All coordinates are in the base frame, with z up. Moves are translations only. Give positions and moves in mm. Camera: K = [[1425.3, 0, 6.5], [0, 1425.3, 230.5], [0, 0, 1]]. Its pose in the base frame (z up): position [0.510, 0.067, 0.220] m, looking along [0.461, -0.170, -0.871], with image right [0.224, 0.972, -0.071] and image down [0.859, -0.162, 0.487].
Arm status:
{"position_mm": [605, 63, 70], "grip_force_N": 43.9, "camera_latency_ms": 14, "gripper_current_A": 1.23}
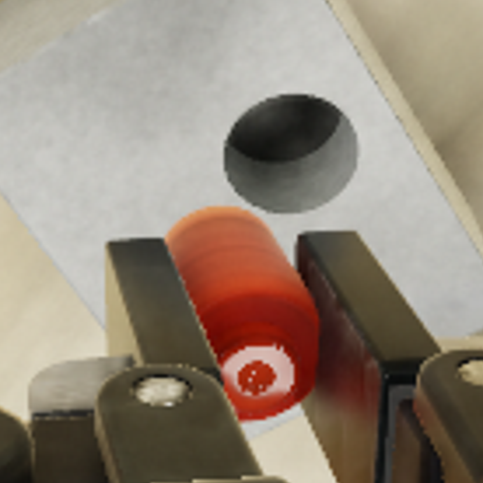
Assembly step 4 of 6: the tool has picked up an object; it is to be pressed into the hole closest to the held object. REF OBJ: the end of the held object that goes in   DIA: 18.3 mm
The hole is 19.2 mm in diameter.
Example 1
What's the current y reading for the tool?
63 mm

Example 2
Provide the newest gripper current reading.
1.23 A
